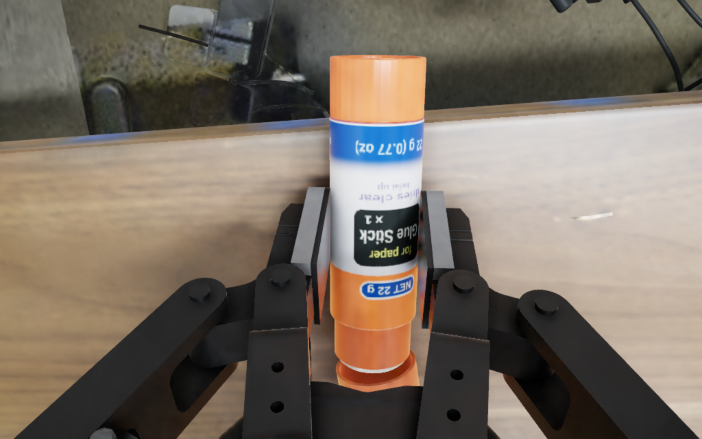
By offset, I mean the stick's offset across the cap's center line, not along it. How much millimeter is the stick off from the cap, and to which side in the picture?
0.8 mm to the left
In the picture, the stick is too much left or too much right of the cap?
Too much left
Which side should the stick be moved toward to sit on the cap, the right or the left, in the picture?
right
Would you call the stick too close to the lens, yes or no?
Yes
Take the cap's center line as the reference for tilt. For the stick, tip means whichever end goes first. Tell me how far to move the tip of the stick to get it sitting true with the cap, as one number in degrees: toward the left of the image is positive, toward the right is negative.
-9°
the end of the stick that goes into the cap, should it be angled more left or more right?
right
